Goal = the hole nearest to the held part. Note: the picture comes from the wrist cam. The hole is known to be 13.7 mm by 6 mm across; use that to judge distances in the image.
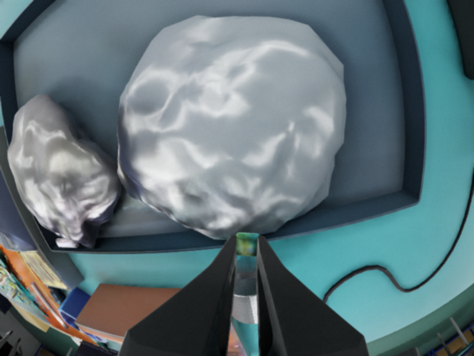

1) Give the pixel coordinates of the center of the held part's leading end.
[246, 254]
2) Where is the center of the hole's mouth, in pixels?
[247, 275]
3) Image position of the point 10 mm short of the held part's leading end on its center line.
[247, 239]
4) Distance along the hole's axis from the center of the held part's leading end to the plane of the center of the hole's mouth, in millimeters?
20.4 mm
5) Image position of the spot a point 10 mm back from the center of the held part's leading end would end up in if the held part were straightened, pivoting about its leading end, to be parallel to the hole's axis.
[243, 239]
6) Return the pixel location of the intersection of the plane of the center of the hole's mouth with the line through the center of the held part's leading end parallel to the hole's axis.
[250, 279]
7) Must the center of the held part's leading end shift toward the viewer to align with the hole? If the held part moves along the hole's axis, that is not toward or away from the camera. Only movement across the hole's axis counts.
no
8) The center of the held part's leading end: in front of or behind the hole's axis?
in front
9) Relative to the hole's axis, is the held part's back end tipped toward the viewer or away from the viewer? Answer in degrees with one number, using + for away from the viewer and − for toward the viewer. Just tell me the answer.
-2
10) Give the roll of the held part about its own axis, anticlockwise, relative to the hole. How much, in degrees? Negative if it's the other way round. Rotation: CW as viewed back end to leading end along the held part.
-1
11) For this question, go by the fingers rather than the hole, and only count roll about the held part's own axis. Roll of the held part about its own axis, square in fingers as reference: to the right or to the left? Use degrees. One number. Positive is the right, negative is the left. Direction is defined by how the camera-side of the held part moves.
-1
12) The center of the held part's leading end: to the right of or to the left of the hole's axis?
right
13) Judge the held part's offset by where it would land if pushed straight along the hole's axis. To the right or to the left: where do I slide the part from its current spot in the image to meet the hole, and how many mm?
To the left, 1.3 mm
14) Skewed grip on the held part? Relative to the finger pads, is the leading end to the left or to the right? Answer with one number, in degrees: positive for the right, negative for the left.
-2
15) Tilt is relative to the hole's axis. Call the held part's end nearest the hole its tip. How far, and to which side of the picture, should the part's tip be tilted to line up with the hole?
11° to the right
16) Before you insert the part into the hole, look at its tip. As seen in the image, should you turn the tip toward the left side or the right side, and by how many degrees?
The right side, 11 degrees
